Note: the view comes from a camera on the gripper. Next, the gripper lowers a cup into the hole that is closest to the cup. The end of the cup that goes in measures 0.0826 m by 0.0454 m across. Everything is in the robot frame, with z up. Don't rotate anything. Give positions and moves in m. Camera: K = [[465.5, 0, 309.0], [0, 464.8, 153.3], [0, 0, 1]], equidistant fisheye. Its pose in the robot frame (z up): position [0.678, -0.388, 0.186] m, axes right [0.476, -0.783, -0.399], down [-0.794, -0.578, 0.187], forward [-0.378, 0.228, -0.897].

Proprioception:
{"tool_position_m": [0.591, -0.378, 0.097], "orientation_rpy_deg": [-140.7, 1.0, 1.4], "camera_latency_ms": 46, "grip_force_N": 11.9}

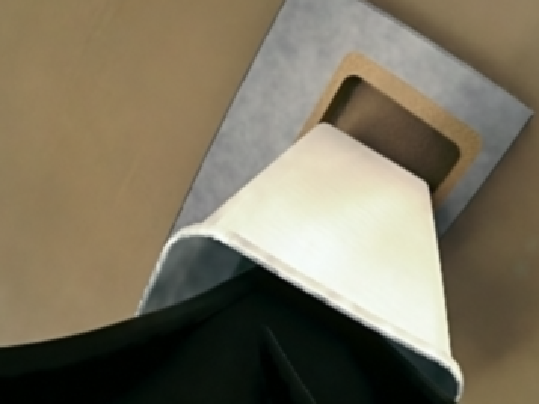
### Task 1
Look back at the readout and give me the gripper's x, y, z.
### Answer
[0.591, -0.378, 0.097]
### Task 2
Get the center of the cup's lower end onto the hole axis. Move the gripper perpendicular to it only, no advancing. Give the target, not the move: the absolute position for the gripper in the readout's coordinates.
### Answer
[0.605, -0.377, 0.097]
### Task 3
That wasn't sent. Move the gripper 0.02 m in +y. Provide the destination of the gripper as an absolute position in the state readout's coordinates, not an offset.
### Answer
[0.591, -0.358, 0.097]
